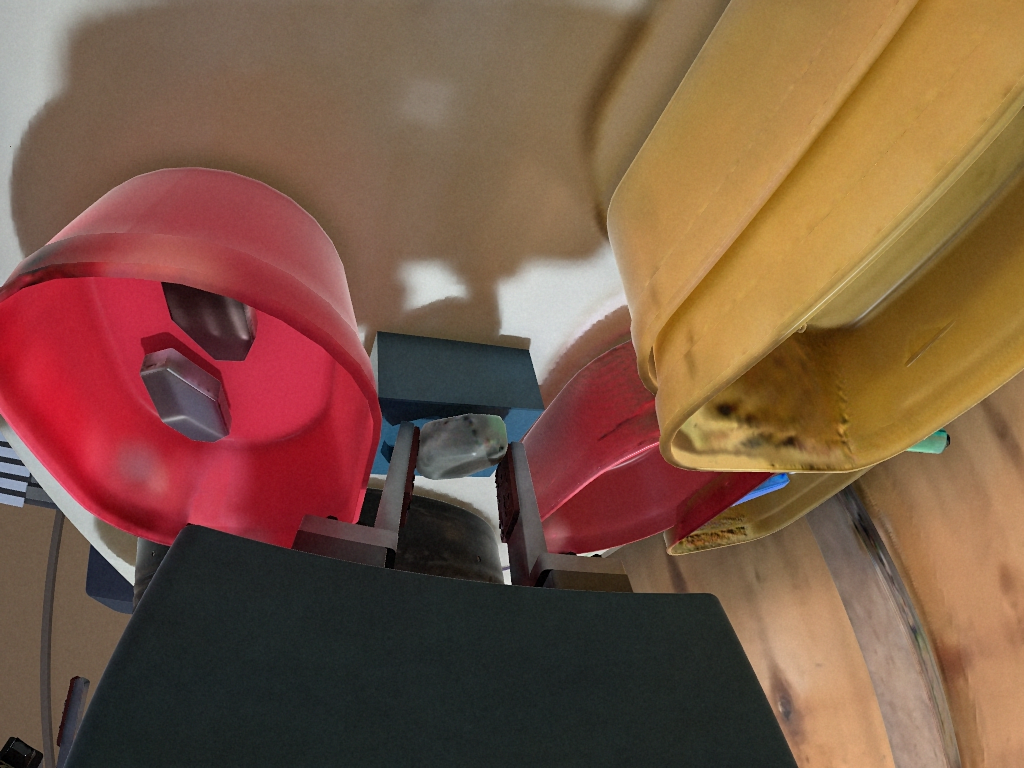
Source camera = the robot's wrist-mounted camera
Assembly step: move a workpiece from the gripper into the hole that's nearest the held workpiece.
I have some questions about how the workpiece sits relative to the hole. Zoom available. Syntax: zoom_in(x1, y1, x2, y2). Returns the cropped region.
zoom_in(340, 300, 630, 590)
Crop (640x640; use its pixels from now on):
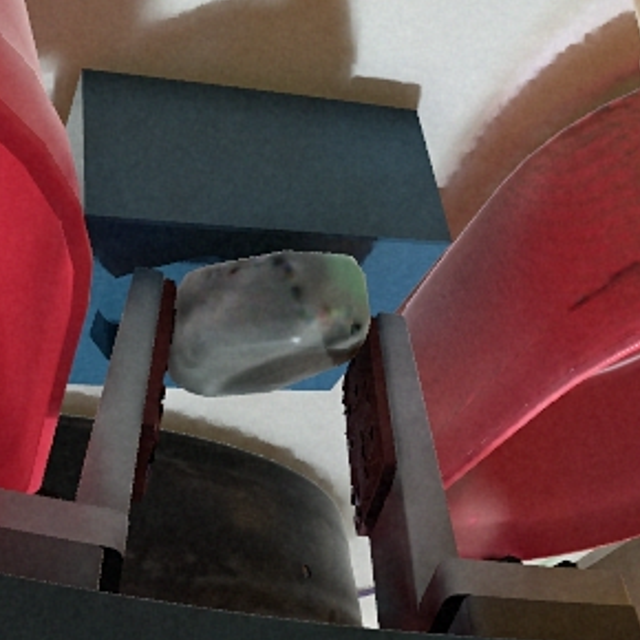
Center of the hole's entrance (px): (179, 316)
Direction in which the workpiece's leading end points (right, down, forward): [-0.13, -0.91, 0.39]
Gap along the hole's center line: 6 mm
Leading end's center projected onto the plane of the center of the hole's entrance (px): (253, 256)
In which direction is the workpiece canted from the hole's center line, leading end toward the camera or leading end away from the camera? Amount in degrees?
Toward, 12°
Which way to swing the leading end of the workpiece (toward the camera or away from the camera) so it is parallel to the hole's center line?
Away
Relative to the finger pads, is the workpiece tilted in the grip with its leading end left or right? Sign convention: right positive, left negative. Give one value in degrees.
-13
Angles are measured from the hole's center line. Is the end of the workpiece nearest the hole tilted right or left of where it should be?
right
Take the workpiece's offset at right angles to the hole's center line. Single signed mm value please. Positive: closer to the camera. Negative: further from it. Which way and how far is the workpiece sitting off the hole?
20
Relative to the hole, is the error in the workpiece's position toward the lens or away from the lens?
Toward the lens
